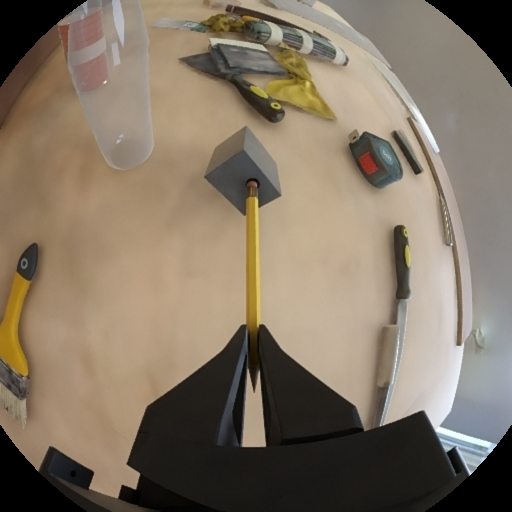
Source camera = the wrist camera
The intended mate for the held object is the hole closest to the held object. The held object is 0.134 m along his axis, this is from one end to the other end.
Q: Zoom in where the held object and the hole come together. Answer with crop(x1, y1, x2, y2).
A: crop(190, 150, 290, 250)
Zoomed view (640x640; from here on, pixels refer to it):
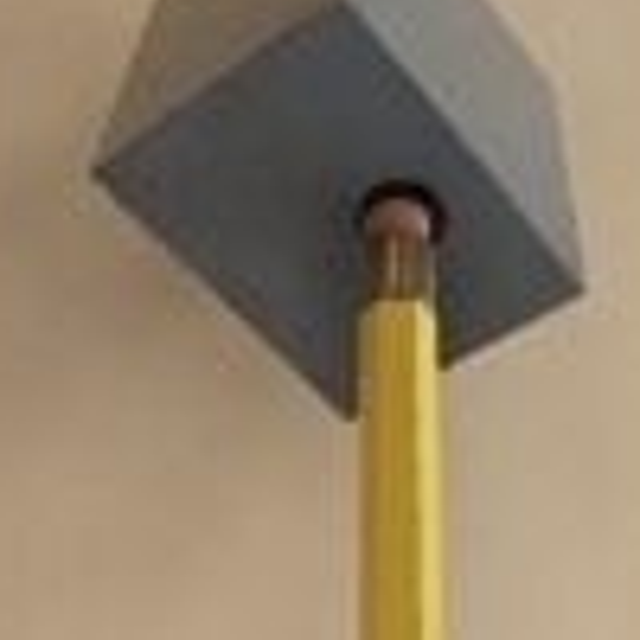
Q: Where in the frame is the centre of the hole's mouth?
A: [401, 218]
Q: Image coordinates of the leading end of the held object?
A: [397, 217]
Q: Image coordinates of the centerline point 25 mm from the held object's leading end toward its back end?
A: [398, 405]
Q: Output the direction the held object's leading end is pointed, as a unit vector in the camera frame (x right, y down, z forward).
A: [-0.01, -0.94, 0.34]
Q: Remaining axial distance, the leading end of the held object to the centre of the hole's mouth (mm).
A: 1.1 mm
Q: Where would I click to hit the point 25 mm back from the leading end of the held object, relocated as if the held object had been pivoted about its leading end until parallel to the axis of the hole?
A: [395, 355]
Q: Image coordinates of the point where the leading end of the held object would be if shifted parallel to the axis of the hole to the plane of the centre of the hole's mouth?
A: [397, 212]
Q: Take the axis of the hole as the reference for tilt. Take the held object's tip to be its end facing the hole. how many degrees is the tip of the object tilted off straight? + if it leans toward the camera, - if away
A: +17°
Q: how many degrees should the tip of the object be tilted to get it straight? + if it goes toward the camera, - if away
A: -17°
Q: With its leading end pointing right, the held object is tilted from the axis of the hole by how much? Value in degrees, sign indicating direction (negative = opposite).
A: -1
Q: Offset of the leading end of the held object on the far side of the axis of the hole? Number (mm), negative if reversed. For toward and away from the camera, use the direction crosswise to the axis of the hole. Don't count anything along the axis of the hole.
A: -0.9
